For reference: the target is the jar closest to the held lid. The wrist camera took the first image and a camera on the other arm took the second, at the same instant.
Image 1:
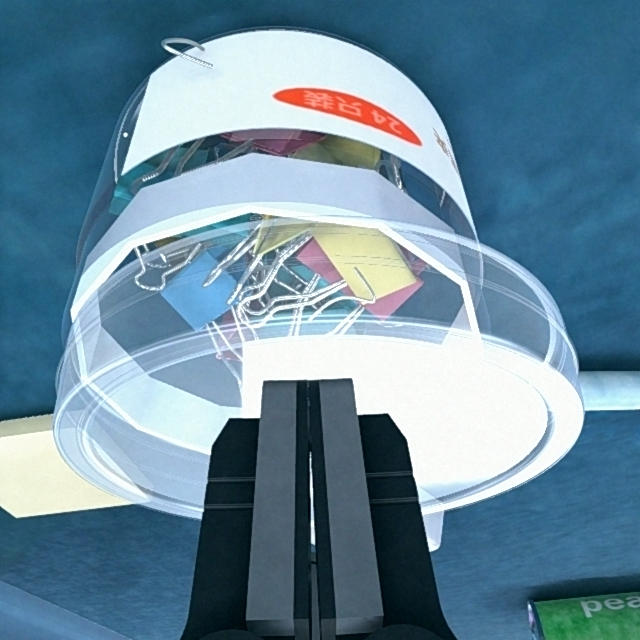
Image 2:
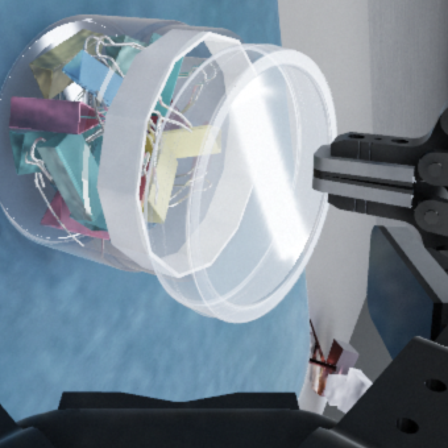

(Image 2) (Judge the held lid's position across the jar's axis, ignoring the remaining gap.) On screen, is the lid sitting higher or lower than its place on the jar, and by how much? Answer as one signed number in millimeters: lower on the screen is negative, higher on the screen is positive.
-6.0 mm
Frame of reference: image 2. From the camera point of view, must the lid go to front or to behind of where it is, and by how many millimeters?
To front, 8.5 mm
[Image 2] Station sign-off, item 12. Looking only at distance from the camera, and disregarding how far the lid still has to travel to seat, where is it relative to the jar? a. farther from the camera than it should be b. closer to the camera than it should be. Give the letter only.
a
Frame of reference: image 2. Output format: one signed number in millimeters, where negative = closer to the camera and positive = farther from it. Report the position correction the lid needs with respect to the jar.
-8.5
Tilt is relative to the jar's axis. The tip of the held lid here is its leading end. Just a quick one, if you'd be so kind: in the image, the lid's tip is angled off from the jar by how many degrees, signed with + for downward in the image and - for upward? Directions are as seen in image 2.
-3°
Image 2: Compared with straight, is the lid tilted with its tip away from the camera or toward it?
It's tilted with its tip away from the camera.
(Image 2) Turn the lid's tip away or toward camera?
toward
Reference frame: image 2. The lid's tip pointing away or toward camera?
away
